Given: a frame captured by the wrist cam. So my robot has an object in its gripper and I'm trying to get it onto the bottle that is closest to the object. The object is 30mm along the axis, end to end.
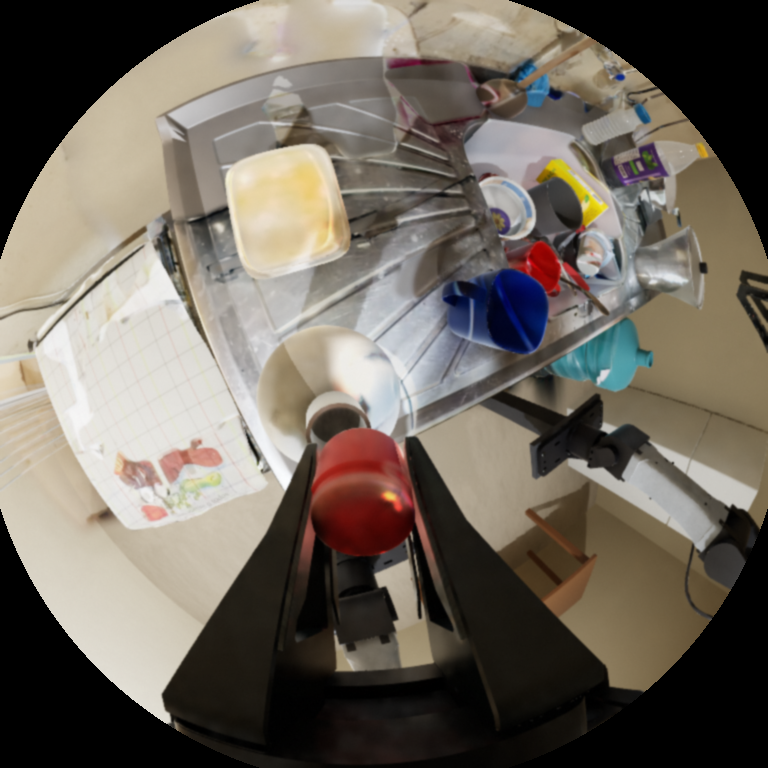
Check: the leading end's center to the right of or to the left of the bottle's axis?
Right
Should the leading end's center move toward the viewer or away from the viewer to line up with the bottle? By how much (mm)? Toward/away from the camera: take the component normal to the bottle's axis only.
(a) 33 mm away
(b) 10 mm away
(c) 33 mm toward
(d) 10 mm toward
d
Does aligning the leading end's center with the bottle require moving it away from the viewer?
No
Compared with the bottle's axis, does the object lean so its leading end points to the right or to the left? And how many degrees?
Right, 10°
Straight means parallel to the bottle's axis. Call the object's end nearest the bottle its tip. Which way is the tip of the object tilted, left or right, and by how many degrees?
Right, 10 degrees
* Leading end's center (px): [361, 465]
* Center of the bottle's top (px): [339, 434]
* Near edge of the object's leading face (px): [349, 427]
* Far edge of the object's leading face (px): [373, 497]
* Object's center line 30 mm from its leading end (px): [363, 527]
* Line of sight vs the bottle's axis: 24°
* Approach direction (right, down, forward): [-0.26, -0.21, 0.94]
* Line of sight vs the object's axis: 30°
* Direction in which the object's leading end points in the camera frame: [-0.08, -0.24, 0.97]
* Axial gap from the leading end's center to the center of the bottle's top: 7 mm
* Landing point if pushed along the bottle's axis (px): [358, 455]
